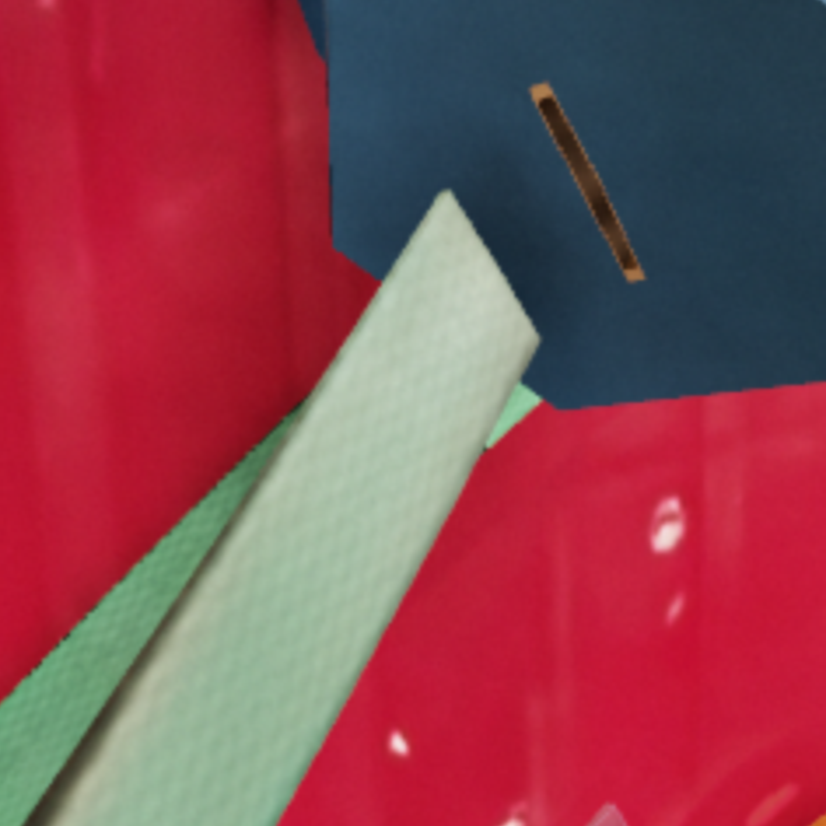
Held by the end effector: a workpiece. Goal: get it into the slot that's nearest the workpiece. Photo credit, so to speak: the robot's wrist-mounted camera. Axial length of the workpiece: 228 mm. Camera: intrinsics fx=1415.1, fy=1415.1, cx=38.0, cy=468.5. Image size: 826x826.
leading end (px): (495, 264)
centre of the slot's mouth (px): (590, 185)
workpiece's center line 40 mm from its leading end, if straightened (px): (267, 636)
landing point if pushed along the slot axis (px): (543, 186)
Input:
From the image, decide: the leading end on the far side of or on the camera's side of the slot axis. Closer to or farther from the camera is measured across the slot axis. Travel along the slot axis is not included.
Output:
far side
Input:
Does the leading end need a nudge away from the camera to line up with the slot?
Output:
no
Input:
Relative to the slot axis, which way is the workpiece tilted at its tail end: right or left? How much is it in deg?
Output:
left, 1 degree
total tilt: 1 degree
